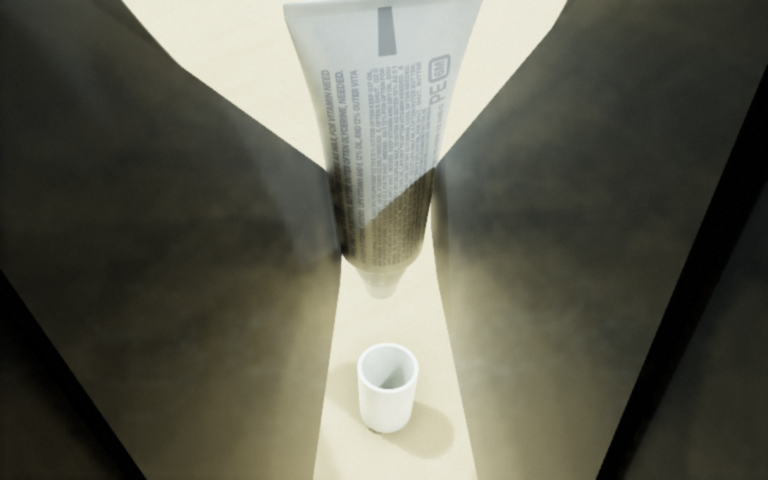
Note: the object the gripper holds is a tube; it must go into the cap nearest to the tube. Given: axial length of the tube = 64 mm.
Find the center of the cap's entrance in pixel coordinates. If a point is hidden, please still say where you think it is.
(388, 366)
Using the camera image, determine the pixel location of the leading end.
(380, 286)
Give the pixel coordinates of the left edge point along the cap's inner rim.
(361, 365)
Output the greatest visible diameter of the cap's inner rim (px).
53 px
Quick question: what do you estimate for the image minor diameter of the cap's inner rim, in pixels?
43 px
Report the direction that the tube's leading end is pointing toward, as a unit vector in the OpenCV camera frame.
[-0.01, 0.61, 0.79]
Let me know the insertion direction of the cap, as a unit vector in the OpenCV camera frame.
[-0.04, 0.76, 0.65]
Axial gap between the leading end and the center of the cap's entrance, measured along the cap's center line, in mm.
30.7 mm
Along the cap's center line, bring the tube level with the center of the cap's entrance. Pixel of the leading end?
(376, 376)
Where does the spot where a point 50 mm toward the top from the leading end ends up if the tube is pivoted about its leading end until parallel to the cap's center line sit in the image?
(392, 51)
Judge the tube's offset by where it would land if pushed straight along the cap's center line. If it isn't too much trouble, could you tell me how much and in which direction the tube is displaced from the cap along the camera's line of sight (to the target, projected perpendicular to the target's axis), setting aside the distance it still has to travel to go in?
3.0 mm toward the camera
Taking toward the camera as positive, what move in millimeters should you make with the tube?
-3.0 mm
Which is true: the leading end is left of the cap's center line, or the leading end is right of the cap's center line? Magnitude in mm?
left, 2.7 mm
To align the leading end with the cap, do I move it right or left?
right
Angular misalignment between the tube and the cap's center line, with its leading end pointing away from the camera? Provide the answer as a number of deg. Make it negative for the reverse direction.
12
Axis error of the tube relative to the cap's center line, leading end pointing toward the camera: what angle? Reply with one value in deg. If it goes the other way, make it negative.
-12
